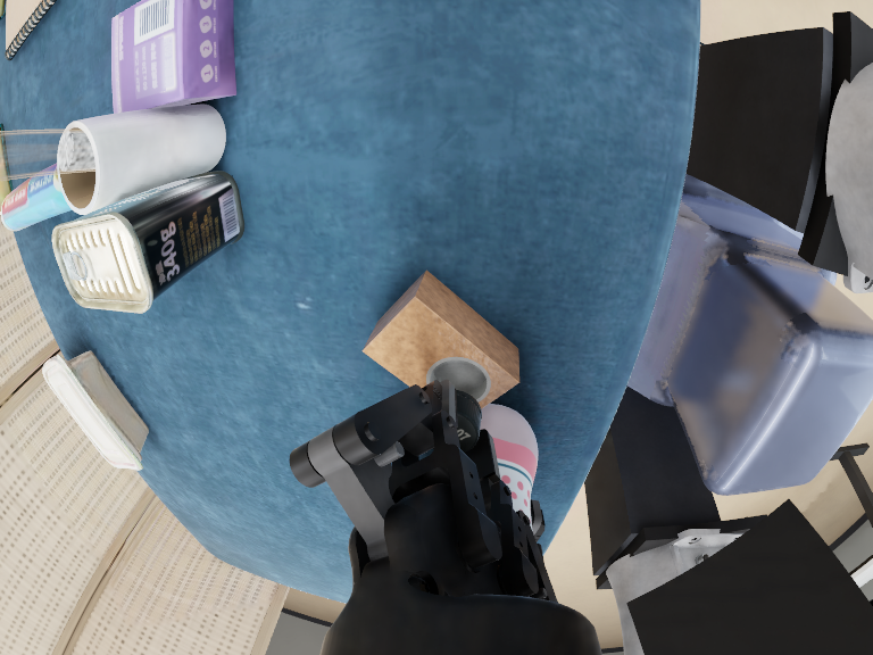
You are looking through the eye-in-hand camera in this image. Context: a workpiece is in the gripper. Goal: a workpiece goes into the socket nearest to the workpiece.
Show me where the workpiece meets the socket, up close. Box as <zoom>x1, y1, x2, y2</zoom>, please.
<zoom>380, 320, 510, 450</zoom>
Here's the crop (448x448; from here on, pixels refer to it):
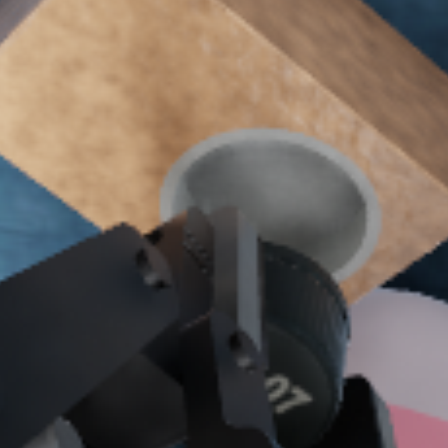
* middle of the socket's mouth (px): (269, 216)
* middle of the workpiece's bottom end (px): (253, 319)
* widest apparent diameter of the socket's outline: 196 px
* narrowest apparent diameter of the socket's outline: 146 px
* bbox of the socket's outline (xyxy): [173, 139, 367, 287]
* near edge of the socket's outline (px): (282, 140)
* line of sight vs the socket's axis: 41°
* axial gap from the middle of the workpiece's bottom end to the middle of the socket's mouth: 20.2 mm
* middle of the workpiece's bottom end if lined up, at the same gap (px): (255, 300)
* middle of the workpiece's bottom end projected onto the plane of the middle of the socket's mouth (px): (267, 235)
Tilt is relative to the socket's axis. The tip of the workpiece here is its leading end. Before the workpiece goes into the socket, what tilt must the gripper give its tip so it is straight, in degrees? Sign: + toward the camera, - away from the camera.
+9°
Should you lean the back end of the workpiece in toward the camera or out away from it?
away
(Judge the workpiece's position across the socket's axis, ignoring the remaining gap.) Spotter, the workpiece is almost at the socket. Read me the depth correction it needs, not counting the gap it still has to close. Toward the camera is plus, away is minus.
+4.4 mm
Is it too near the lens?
No
